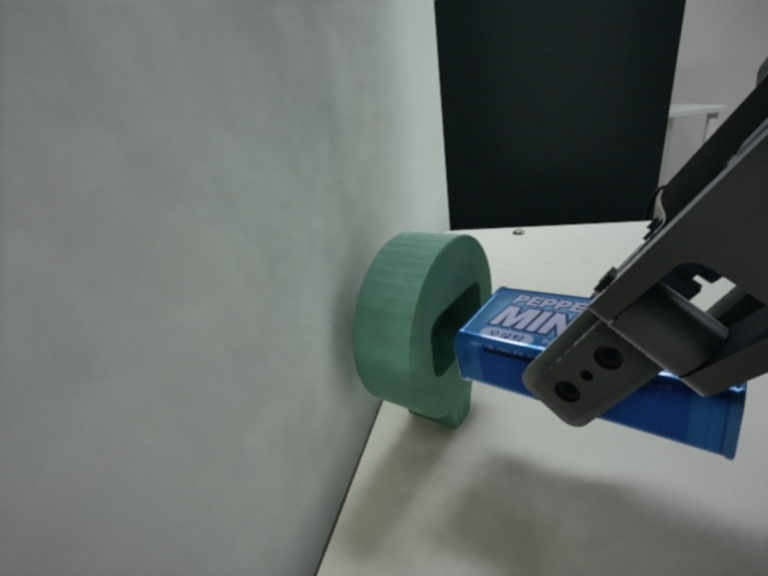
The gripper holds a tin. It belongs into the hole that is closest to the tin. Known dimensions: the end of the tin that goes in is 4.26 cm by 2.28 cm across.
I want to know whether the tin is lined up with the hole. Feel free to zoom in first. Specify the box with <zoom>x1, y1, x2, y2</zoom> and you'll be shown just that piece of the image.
<zoom>298, 100, 768, 570</zoom>
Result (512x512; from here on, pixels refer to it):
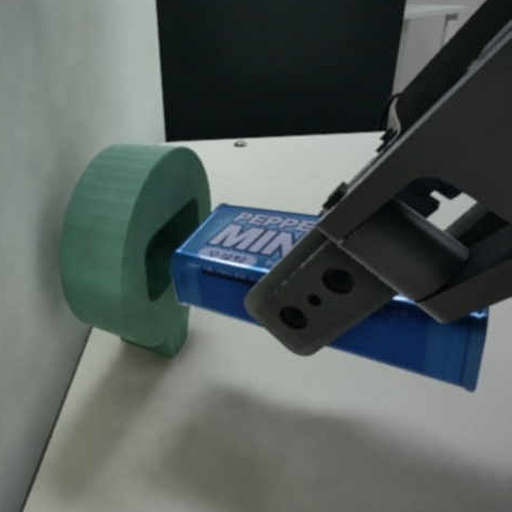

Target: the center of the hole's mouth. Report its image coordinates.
(175, 246)

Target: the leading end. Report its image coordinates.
(202, 251)

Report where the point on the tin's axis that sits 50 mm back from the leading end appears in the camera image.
(358, 284)

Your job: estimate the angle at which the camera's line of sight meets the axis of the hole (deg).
67 deg

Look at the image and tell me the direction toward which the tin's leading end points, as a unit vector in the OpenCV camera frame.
[-0.73, -0.12, 0.67]

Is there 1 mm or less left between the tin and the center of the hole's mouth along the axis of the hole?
No

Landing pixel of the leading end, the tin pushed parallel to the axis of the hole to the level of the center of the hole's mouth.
(175, 245)

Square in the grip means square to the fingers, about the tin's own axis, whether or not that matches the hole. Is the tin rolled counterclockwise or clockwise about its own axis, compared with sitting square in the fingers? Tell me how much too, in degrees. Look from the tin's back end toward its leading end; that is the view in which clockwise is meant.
Counterclockwise, 9 deg

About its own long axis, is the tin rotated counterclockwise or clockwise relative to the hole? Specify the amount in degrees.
Counterclockwise, 6 deg

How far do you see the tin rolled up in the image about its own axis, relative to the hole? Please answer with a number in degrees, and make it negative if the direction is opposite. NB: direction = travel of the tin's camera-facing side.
-6

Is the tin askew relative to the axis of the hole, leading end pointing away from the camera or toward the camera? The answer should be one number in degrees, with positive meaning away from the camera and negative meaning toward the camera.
8

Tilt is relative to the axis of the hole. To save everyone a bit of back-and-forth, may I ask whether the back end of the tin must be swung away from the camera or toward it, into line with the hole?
Away

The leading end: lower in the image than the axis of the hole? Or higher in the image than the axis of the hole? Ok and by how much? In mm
Higher, 1 mm

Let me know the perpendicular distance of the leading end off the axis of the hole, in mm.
1 mm

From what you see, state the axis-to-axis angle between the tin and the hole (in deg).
8 deg
